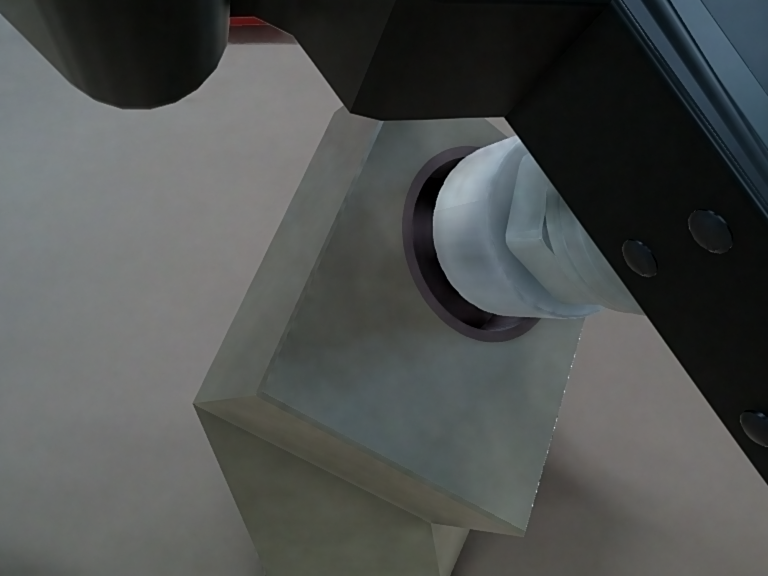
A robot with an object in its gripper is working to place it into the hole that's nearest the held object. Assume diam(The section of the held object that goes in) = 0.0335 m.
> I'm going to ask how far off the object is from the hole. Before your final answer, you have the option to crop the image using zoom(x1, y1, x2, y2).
zoom(340, 60, 700, 420)
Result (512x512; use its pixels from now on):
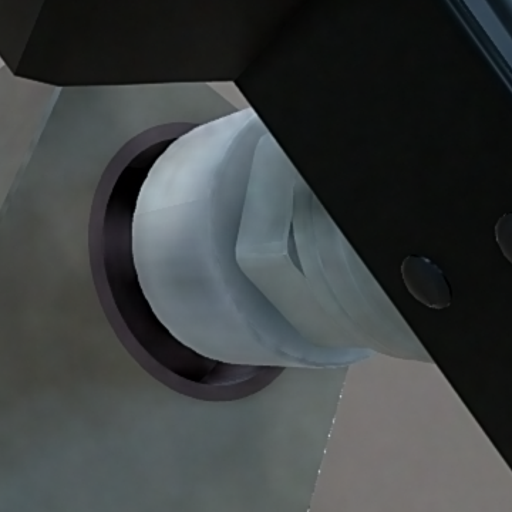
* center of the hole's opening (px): [207, 259]
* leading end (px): [241, 241]
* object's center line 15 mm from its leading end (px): [303, 232]
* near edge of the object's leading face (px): [135, 274]
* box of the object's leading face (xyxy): [130, 119, 344, 363]
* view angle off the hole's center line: 42.1°
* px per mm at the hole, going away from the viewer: 5.3
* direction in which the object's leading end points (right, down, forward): [-0.36, 0.01, 0.93]
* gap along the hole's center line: 6.3 mm
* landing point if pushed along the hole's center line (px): [212, 252]
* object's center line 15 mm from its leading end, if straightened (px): [321, 214]
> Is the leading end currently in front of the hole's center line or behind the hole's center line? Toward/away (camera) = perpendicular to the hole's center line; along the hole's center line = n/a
behind
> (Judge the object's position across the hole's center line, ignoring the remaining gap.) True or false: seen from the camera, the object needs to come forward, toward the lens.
True
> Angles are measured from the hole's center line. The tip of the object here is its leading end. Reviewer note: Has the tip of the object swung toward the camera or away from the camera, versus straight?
The tip has swung 13.7° away from the camera.
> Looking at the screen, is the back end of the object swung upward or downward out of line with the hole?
downward
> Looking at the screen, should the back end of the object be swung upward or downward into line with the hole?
upward
